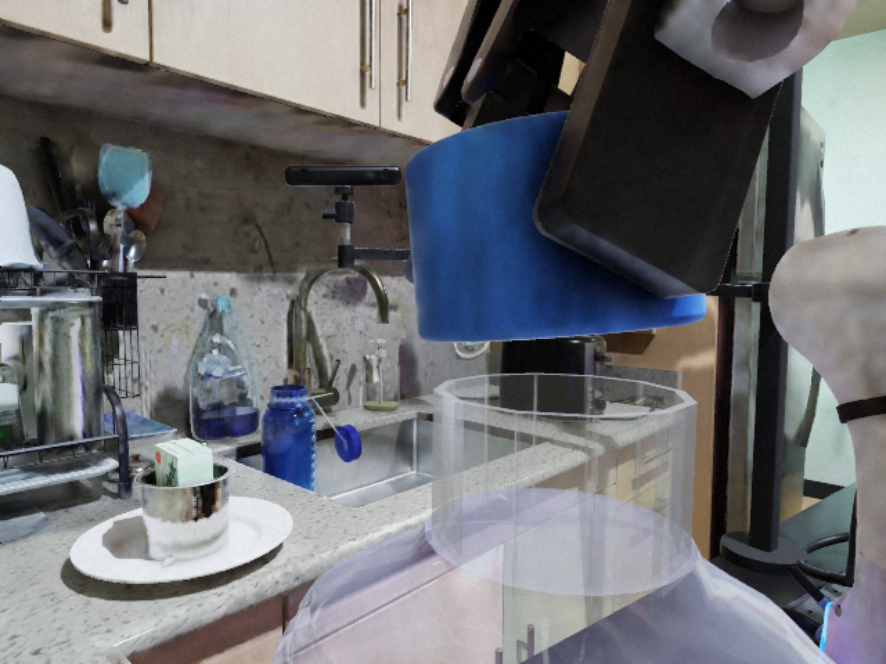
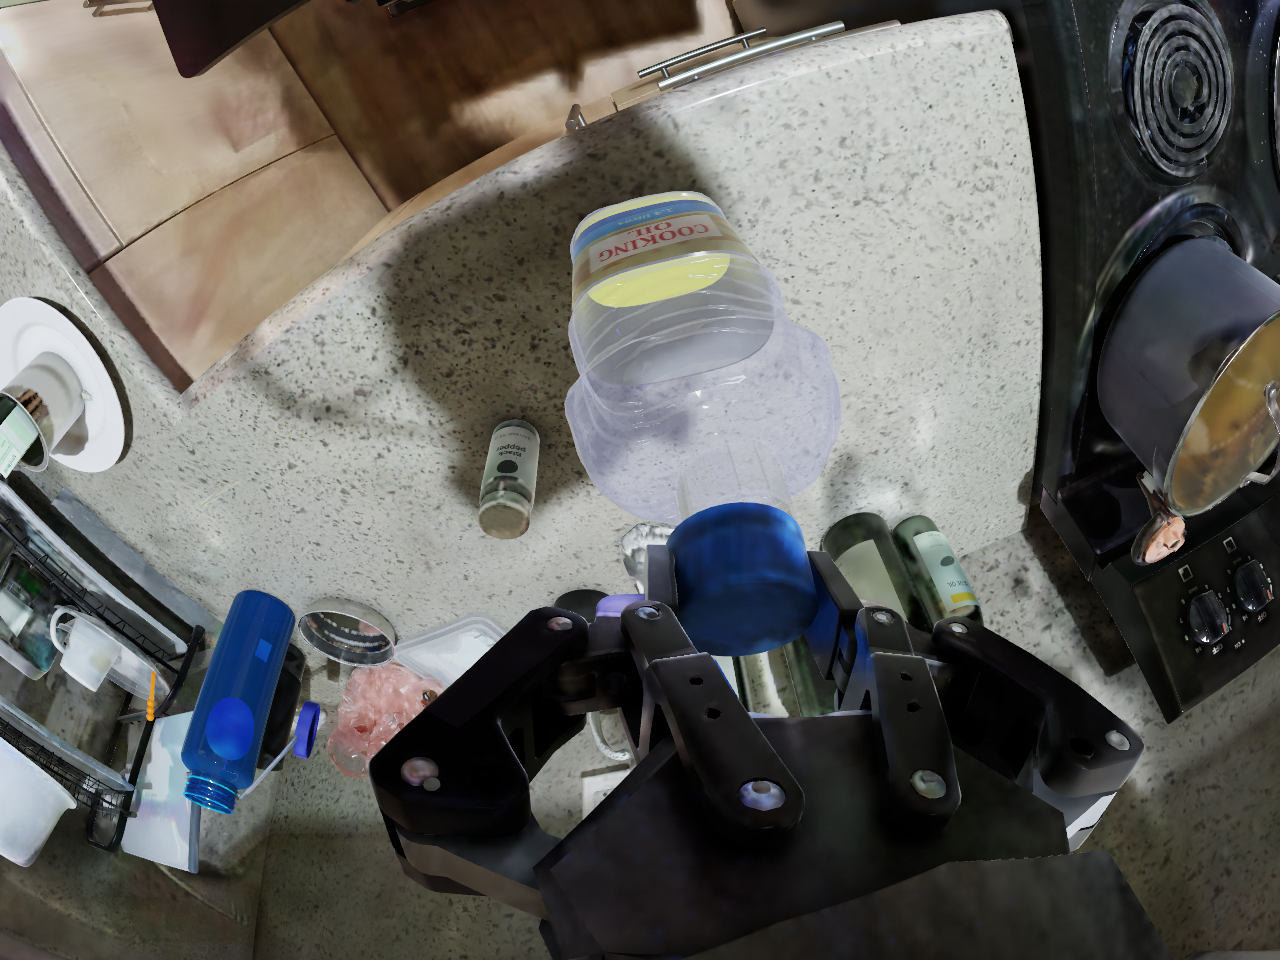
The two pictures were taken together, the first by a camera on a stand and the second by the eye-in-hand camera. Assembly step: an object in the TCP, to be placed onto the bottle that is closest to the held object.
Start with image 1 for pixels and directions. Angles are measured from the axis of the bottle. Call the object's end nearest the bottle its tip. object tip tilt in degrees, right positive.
6

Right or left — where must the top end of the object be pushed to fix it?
It must be pushed to the right.

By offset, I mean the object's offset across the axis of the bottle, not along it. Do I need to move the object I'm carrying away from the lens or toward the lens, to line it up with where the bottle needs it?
I need to move it toward the lens.

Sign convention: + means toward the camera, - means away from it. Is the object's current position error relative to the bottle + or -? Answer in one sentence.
The error is -.

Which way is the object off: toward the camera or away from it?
Away from the camera, 5.4 mm.
